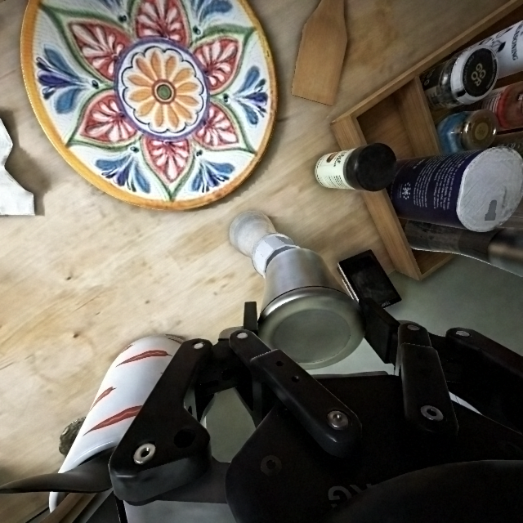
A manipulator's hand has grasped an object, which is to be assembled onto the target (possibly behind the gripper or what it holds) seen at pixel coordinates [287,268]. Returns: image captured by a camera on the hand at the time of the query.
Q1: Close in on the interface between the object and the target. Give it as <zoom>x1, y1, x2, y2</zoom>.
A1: <zoom>240, 200, 390, 350</zoom>
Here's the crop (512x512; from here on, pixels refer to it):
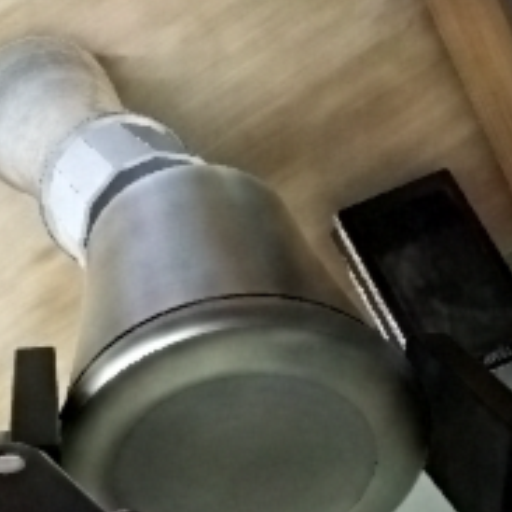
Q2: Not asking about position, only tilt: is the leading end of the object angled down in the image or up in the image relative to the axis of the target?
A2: Up
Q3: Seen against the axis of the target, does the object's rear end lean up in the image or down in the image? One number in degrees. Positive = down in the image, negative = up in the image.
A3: +16
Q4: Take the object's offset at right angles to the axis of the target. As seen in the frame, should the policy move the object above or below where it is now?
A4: Below
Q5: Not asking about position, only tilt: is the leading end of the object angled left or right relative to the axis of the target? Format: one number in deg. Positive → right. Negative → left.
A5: +10
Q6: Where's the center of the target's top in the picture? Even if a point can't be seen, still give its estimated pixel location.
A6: (161, 232)
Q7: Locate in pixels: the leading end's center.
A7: (191, 254)
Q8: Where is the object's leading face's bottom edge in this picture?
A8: (183, 336)
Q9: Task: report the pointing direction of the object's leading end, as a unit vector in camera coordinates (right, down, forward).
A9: [-0.03, -0.54, 0.84]
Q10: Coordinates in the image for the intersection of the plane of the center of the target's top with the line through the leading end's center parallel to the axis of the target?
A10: (158, 223)
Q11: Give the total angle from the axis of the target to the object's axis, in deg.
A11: 19 degrees
